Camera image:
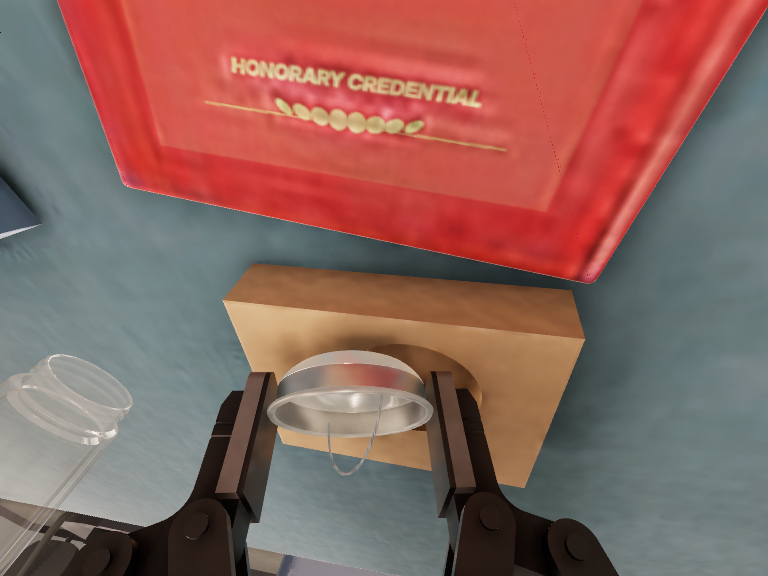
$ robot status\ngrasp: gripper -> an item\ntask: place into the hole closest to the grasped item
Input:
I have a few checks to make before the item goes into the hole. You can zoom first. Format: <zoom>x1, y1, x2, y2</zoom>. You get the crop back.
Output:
<zoom>120, 126, 570, 576</zoom>
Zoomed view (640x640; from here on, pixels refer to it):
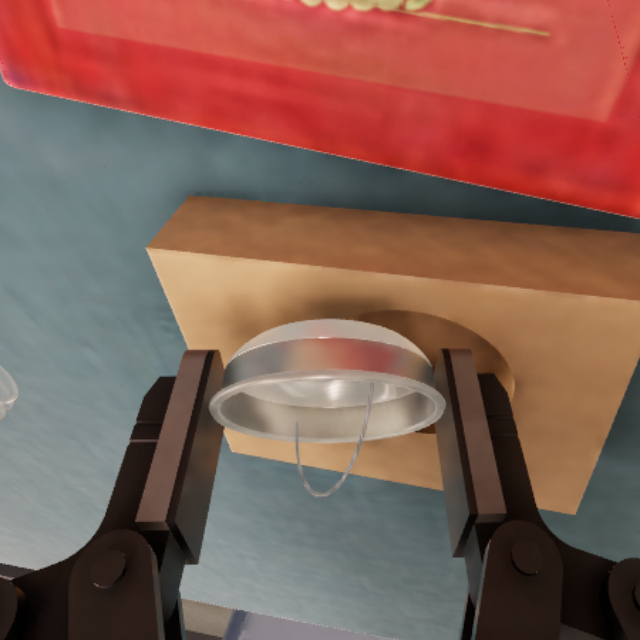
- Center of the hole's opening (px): (412, 378)
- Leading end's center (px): (330, 350)
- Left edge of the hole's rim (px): (318, 352)
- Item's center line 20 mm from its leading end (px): (328, 438)
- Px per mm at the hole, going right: 3.8
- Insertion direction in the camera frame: [0.21, -0.62, 0.76]
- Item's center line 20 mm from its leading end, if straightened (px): (304, 426)
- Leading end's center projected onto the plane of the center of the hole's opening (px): (340, 321)
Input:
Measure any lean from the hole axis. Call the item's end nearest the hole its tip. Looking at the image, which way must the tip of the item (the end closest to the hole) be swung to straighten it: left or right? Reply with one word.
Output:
right
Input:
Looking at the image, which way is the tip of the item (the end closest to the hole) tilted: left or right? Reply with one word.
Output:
left
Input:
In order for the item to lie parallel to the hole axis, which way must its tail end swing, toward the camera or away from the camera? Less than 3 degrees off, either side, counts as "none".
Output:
Toward
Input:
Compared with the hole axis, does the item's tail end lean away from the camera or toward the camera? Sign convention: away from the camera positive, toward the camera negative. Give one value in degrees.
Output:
+15
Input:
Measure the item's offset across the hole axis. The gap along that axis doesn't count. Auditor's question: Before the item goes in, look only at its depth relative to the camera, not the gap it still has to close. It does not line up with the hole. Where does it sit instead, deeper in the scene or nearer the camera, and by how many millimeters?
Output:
Nearer the camera, 15.1 mm
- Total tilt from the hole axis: 21 degrees
